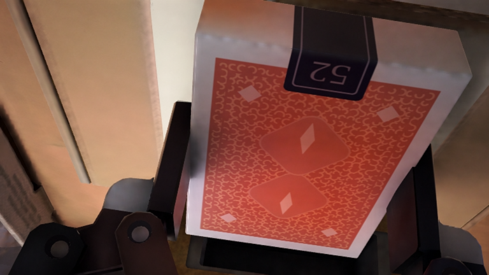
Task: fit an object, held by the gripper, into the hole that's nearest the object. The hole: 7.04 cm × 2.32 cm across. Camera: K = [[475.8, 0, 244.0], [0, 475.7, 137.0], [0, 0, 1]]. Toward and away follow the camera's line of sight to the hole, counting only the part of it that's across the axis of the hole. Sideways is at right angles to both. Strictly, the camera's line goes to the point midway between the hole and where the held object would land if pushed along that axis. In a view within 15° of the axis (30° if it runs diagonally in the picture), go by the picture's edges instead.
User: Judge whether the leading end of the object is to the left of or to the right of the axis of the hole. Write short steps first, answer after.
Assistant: Leading end at (273,226), hole at (291,249)
Gap along the axis ≈ 9.4 mm
Pushed straight in, it lands at (270,235)
Its miss has a component of 24.7 px left
Scale that way ≈ 2.52 px/mm
Offset = 24.7 / 2.52 = 9.8 mm
Final answer: Left
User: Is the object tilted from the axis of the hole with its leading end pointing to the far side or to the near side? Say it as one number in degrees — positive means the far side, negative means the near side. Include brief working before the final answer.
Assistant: If it were straight, the object would be seen about 25° from end-on
It's seen about 32° from end-on
Its rear end leans 32 - 25 = 7° to the far side, so its leading end points to the near side
Final answer: -7
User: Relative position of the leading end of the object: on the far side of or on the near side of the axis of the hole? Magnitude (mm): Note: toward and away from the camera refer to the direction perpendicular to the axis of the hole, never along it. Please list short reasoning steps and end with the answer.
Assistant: Leading end at (273,226), hole at (291,249)
Gap along the axis ≈ 9.4 mm
Pushed straight in, it lands at (270,235)
Its miss has a component of 4.5 px to the far side
Scale that way ≈ 2.32 px/mm
Offset = 4.5 / 2.32 = 1.9 mm
Final answer: Far side, 1.9 mm
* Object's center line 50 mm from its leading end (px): (298,142)
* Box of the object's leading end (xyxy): [185, 194, 357, 260]
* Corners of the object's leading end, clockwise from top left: (193,194), (355,218), (357,260), (185,234)
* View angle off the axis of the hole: 23 deg
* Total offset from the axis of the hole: 10.0 mm
